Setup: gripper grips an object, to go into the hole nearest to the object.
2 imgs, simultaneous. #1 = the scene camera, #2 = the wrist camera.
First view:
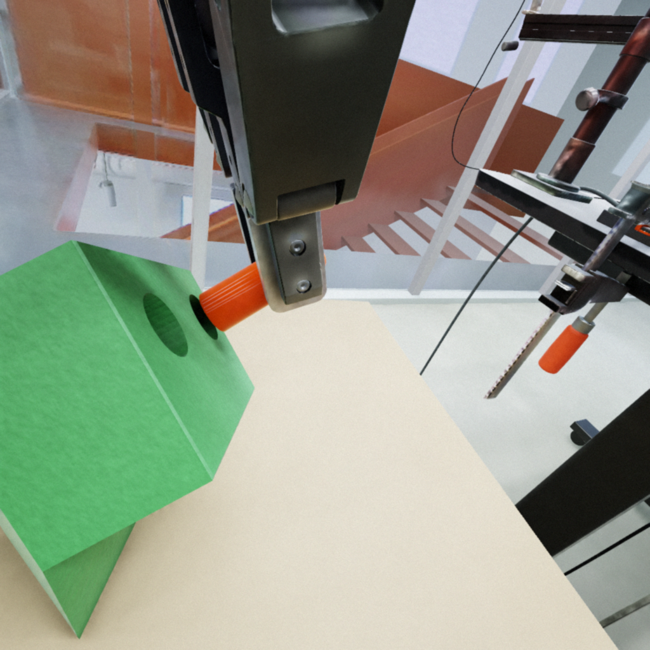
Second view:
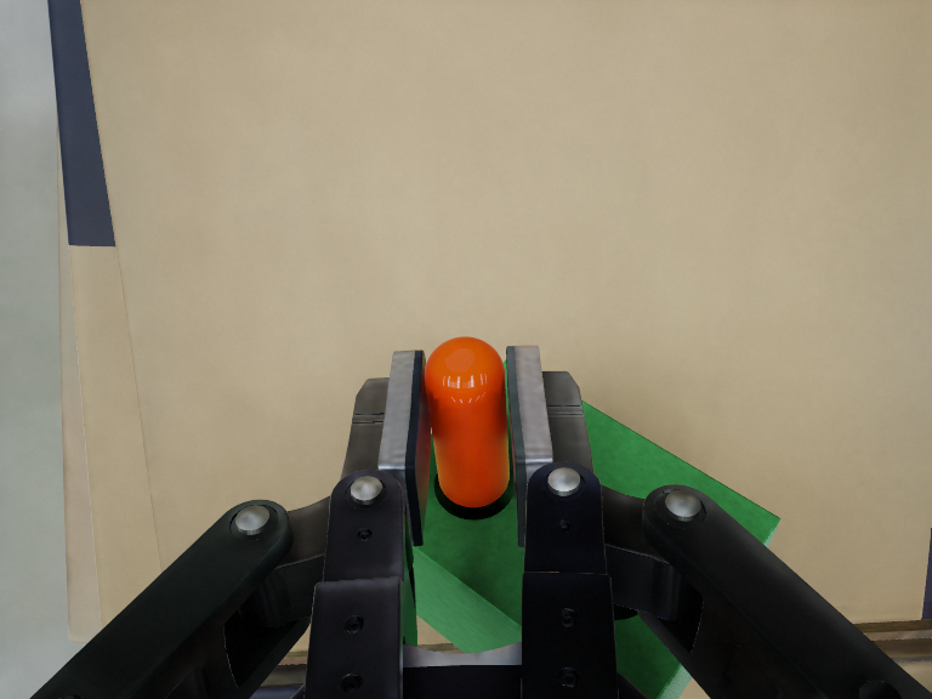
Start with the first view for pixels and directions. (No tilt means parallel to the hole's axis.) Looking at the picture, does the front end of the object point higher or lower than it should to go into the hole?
lower
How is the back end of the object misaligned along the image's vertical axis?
Tilted up
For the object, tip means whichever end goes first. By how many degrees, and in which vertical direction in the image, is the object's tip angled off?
3.6° down
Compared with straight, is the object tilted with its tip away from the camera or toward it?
It's tilted with its tip away from the camera.
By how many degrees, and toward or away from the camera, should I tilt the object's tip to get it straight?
1.7 degrees, toward the camera.
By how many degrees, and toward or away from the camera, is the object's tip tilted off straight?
1.7 degrees, away from the camera.
